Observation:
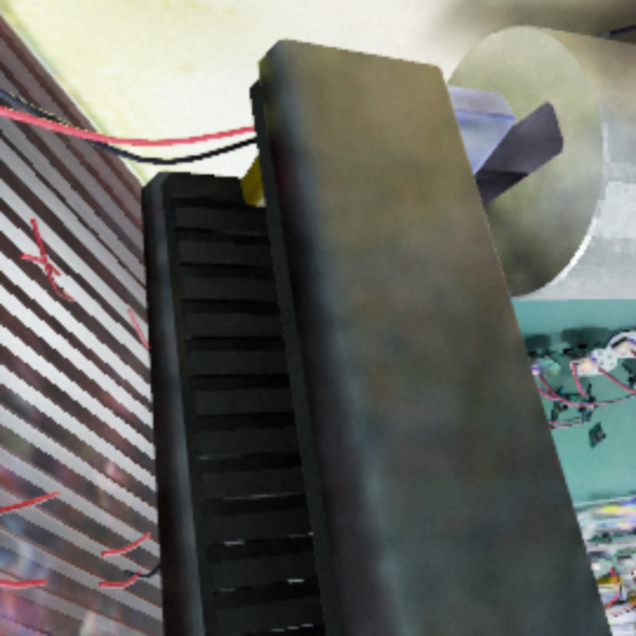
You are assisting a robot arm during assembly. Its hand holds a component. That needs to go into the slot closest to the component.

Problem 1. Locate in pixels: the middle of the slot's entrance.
(506, 160)

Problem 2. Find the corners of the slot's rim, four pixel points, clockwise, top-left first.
(453, 170), (550, 97), (566, 149), (465, 218)

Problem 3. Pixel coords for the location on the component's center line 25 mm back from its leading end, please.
(305, 143)

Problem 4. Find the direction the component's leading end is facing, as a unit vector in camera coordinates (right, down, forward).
[0.79, 0.12, 0.61]

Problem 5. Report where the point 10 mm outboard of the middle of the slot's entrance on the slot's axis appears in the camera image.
(448, 155)

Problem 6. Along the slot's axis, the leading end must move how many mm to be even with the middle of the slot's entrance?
8.2 mm

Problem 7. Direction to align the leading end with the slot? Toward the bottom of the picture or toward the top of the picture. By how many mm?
0.1 mm up

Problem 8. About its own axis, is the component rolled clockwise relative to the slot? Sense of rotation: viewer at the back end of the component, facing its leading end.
no

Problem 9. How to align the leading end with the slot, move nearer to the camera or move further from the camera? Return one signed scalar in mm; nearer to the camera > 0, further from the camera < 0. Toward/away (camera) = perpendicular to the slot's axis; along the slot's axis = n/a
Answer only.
-2.7

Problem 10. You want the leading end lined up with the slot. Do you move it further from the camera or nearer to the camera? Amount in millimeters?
2.7 mm further

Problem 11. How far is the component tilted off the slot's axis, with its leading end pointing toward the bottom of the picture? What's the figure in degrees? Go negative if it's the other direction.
0

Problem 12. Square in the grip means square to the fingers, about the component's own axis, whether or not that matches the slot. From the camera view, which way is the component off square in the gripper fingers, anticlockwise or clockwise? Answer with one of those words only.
anticlockwise

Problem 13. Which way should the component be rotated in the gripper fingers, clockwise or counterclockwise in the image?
Clockwise
